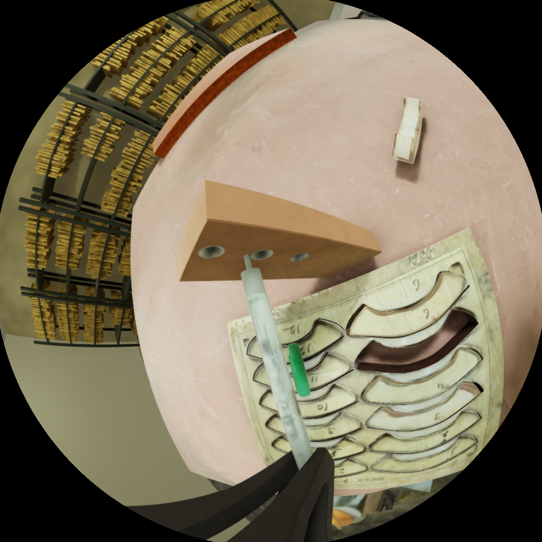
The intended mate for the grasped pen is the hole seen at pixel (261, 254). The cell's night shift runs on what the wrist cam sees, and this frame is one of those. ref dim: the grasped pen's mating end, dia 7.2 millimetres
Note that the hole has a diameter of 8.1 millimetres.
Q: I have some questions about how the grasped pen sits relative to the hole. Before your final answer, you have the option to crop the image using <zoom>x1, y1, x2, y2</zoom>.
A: <zoom>180, 230, 300, 350</zoom>
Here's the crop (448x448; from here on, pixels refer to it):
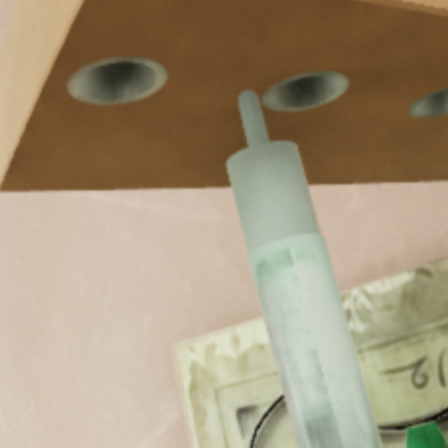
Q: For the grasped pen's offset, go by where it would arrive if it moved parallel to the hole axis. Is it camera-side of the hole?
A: Yes.
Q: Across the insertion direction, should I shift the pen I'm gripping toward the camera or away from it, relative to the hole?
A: I should shift it away from the camera.
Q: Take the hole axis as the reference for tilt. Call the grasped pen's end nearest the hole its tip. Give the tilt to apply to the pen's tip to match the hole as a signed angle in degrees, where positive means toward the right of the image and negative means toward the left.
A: +2°
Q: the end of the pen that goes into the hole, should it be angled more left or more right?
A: right
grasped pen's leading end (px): (246, 91)
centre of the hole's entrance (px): (305, 92)
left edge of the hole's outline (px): (270, 100)
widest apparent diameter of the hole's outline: 71 px
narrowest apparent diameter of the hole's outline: 28 px
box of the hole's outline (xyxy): [270, 75, 340, 108]
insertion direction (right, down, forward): [-0.23, -0.92, 0.31]
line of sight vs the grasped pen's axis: 66°
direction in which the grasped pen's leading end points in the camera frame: [-0.26, -0.91, 0.31]
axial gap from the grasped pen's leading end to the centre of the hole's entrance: 0.0019 m
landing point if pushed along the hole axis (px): (242, 74)
